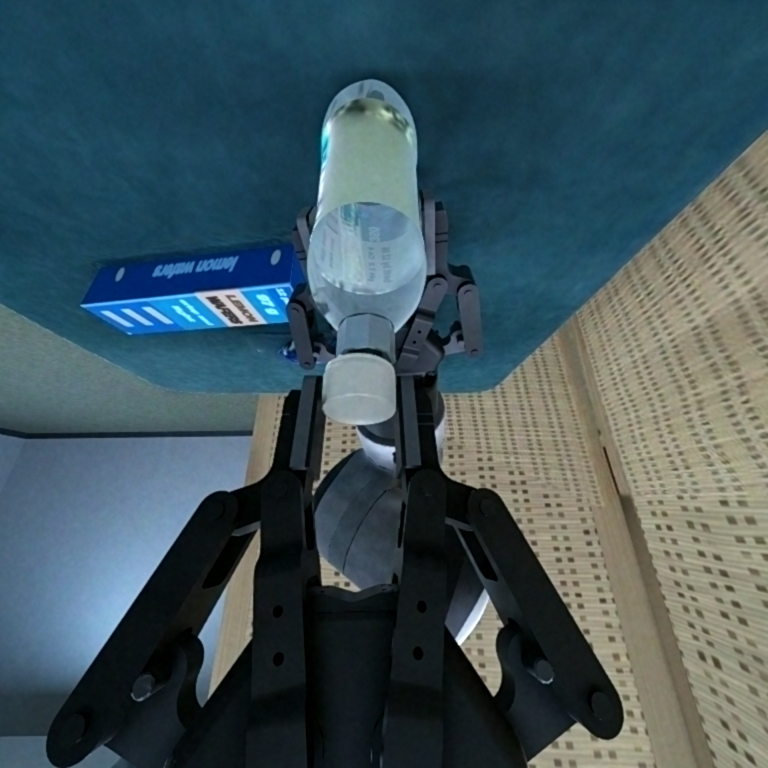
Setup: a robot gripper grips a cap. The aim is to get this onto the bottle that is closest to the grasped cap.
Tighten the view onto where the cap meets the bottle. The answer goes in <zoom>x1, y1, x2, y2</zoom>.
<zoom>300, 340, 420, 460</zoom>
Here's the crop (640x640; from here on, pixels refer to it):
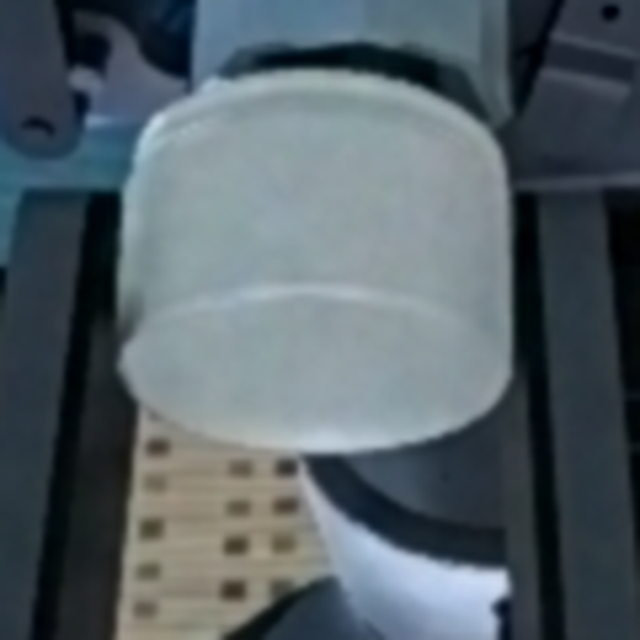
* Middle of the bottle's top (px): (351, 111)
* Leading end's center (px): (321, 172)
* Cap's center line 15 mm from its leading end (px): (316, 339)
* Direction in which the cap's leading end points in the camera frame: [-0.01, -0.87, 0.48]
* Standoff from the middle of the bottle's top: 3.8 mm
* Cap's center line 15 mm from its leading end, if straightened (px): (317, 347)
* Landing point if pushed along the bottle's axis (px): (322, 131)

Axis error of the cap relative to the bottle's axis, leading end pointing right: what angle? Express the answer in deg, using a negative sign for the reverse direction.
0.4

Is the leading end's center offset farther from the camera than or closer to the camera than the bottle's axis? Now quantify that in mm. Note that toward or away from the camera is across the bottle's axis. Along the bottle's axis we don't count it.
Farther, 3.6 mm

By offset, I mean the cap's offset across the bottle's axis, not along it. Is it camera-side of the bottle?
No.

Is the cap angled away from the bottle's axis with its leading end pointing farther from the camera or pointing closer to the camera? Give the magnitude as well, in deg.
Farther, 6.1°

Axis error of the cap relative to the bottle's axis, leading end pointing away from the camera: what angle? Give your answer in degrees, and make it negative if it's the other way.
6.1

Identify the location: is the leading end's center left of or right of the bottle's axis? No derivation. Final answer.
Left
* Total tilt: 6.1°
